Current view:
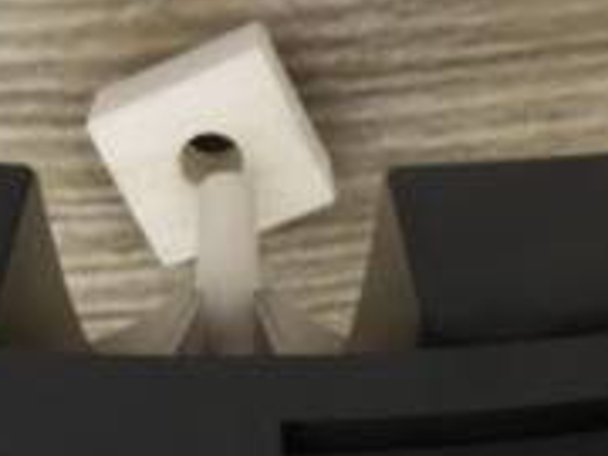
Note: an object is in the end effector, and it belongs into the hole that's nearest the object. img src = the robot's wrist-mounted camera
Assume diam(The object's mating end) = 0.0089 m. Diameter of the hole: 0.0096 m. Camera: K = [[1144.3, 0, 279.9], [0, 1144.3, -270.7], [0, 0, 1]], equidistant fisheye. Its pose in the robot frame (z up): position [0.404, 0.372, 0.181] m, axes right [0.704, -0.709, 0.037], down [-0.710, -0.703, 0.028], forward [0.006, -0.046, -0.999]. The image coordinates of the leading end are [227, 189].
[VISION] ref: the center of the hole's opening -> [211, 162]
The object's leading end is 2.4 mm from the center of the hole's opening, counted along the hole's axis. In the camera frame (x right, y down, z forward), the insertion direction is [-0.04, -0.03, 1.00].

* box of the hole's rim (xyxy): [179, 134, 242, 190]
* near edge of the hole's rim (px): [212, 133]
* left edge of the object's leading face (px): [198, 188]
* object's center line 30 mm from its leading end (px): [225, 343]
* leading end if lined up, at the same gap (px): [211, 168]
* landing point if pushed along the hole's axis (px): [227, 182]
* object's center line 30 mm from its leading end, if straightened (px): [225, 282]
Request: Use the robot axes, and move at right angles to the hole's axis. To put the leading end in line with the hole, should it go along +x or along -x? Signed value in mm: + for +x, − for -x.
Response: 0.8
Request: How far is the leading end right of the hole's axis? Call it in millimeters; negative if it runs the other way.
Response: 2.6
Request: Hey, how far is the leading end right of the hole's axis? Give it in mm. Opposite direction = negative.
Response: 2.6
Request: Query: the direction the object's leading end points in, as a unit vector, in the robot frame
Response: [0.26, 0.25, -0.93]
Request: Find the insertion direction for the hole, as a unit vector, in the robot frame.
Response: [0.00, 0.00, -1.00]
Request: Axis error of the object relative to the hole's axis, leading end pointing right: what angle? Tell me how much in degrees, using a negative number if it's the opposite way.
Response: -1
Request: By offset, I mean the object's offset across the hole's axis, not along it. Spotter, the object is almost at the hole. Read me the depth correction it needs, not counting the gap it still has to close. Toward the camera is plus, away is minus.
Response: +3.4 mm
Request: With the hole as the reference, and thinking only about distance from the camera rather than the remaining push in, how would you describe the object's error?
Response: Further from the camera than the target
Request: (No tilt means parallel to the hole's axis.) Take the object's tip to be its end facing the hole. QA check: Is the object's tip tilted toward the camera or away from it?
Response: The tip is tilted 21° toward the camera.
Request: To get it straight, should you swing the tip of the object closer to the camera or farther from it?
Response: farther
